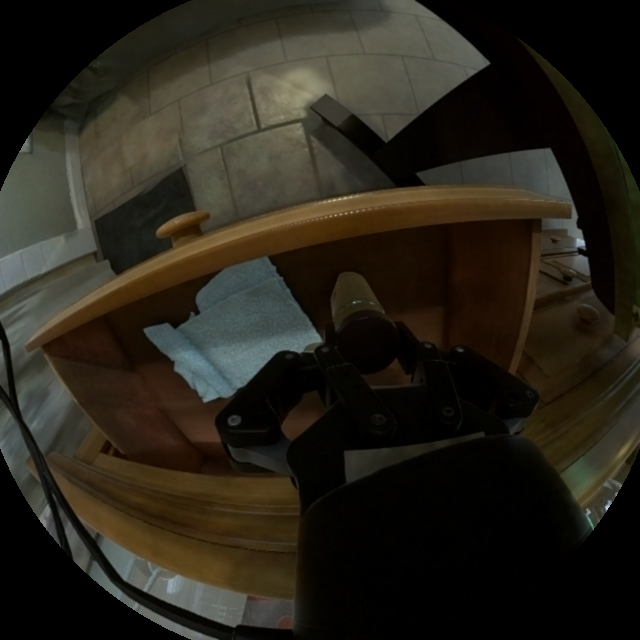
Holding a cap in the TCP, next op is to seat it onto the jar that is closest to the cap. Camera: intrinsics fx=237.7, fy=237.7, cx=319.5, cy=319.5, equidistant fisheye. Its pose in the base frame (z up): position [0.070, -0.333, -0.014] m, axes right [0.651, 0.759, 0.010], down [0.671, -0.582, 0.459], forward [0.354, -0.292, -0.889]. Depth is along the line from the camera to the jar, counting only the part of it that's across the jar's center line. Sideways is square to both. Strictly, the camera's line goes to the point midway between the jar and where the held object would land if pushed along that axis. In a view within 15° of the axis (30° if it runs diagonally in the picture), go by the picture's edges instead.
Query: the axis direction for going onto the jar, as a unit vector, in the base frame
[0.00, 0.00, -1.00]
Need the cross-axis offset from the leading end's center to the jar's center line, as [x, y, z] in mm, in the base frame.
[0.8, -0.3, 0.0]
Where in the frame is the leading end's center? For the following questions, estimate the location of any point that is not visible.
(365, 339)
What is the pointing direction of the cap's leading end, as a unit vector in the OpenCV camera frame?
[0.00, -0.42, 0.91]
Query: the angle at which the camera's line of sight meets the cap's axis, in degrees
31°
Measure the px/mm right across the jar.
1.4
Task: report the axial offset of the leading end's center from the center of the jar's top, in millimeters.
9.4 mm
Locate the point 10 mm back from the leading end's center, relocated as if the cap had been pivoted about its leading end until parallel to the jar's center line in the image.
(368, 347)
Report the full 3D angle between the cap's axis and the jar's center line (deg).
3°
